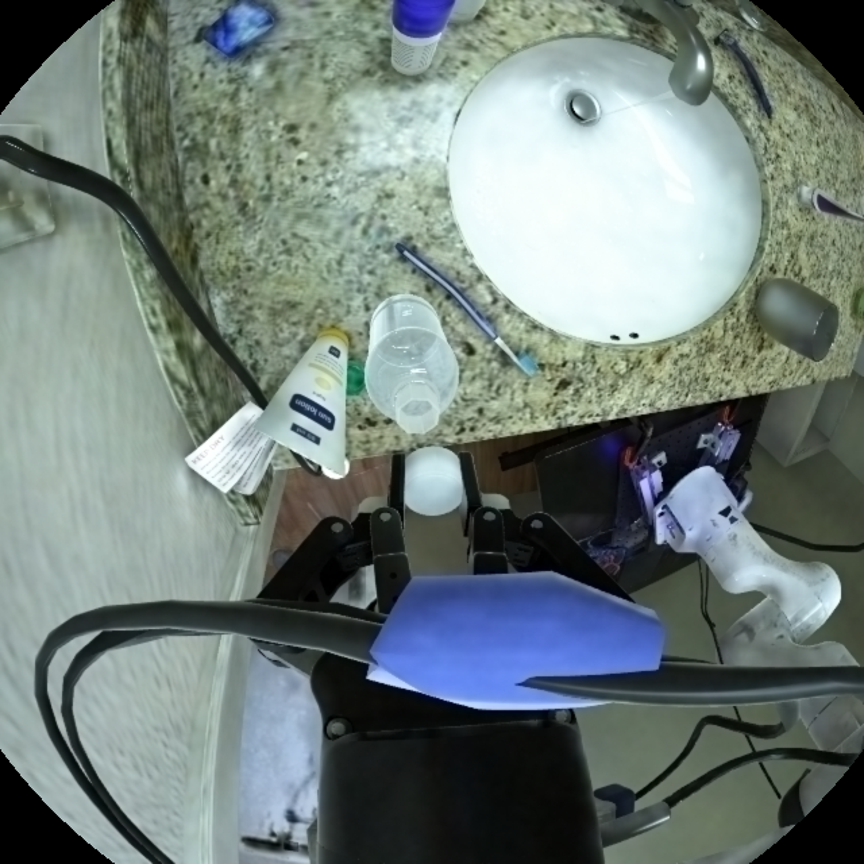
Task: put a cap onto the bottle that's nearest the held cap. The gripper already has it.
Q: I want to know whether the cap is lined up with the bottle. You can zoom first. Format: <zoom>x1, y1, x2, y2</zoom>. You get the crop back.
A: <zoom>360, 340, 530, 510</zoom>
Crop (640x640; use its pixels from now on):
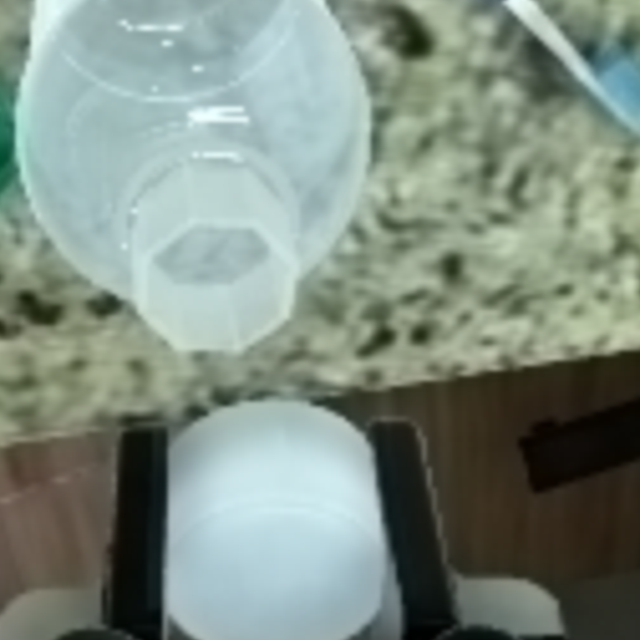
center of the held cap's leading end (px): (269, 485)
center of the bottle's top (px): (216, 287)
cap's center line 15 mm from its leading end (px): (273, 566)
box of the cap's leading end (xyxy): [158, 398, 380, 563]
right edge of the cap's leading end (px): (380, 471)
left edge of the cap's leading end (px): (159, 498)
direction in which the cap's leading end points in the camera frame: [-0.04, -0.59, 0.81]
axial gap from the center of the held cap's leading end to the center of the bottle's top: 26.3 mm
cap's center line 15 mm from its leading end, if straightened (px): (284, 564)
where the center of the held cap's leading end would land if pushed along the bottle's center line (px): (247, 368)
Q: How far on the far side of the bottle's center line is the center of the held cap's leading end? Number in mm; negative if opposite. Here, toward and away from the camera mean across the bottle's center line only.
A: 14.6
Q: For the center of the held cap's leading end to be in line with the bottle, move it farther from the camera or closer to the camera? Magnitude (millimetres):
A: closer, 14.6 mm
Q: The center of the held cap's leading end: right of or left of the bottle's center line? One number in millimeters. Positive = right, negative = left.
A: 2.2
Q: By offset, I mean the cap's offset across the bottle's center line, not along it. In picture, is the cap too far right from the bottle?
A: Yes
